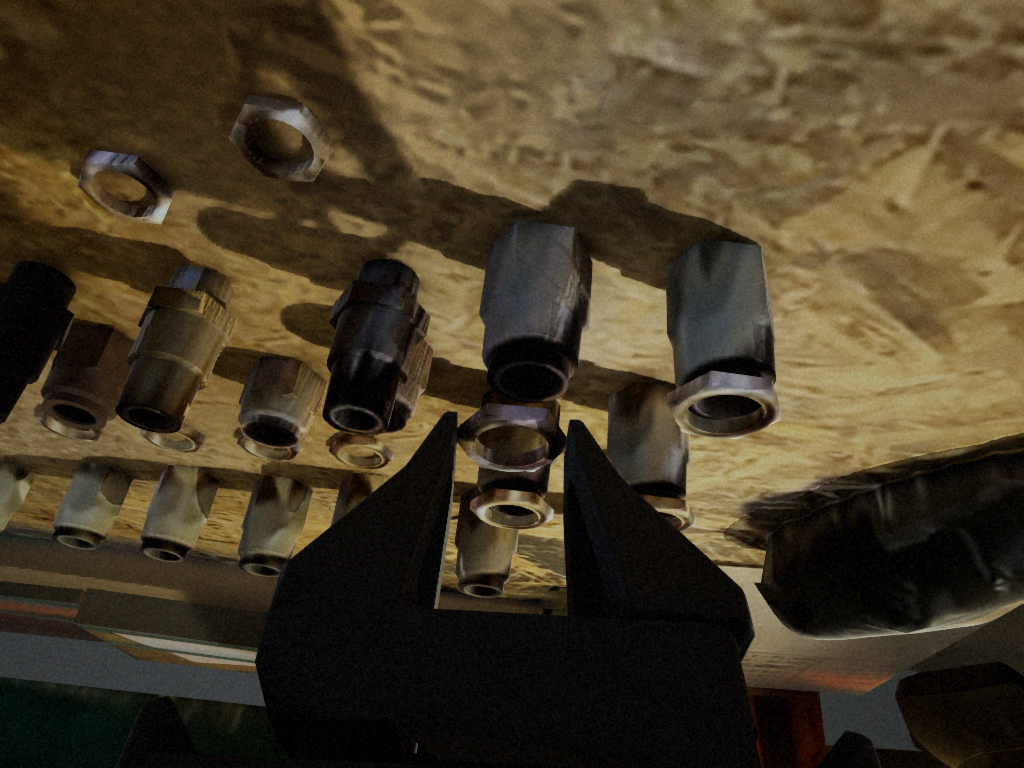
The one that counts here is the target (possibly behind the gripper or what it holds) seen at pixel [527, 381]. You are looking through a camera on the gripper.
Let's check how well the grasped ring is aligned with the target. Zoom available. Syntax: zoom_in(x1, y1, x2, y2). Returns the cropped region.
zoom_in(440, 330, 610, 500)
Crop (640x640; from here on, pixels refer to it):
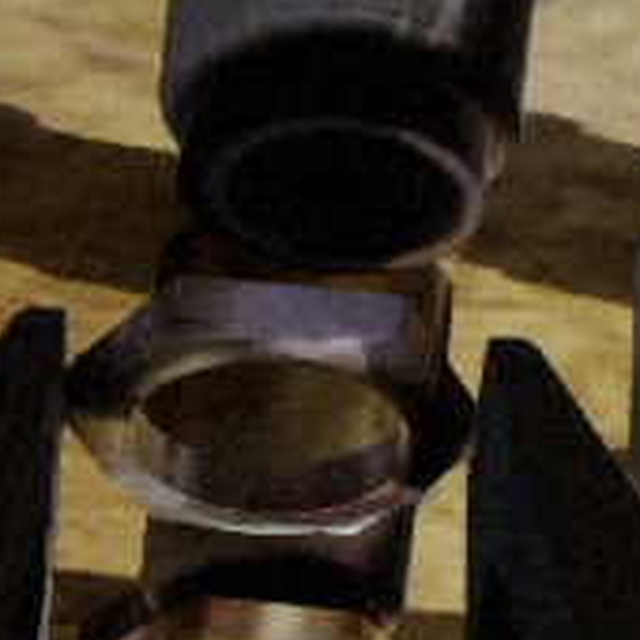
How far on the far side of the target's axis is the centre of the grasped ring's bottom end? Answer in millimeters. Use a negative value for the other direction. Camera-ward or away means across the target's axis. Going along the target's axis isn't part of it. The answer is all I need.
+9
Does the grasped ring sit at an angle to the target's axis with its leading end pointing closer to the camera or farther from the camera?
Farther
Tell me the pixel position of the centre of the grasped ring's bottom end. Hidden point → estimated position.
[270, 391]
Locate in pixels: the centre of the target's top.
[330, 195]
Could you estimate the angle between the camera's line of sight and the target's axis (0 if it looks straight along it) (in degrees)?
58°
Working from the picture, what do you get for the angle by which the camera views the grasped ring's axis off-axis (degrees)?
57°
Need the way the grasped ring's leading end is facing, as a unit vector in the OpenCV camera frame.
[0.04, -0.80, 0.60]
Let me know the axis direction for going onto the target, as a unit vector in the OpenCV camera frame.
[0.10, -0.84, 0.53]
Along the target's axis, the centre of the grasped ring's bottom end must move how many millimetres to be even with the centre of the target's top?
11 mm
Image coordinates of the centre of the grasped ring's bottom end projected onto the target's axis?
[316, 333]
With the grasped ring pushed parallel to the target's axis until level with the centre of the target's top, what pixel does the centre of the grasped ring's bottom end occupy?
[285, 257]
